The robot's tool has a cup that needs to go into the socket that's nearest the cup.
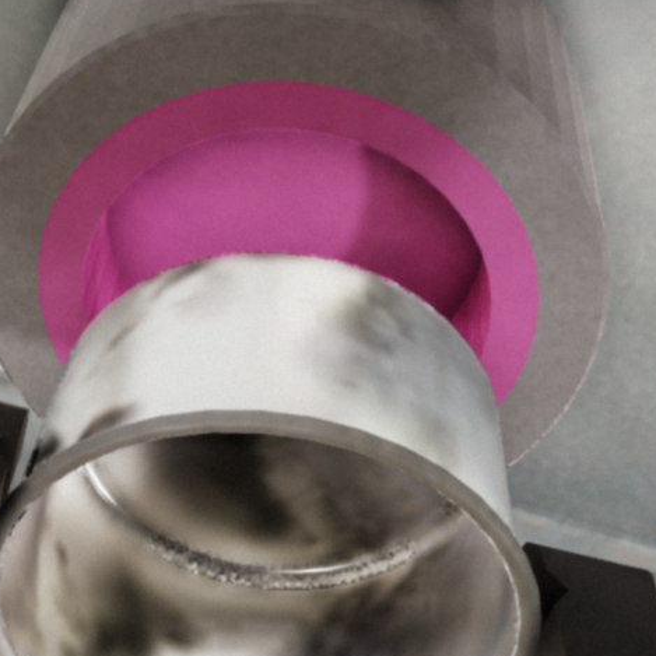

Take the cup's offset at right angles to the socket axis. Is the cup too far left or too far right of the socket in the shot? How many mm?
Right, 1 mm
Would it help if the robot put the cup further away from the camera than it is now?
Yes
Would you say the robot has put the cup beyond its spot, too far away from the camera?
No
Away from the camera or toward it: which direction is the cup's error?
Toward the camera.
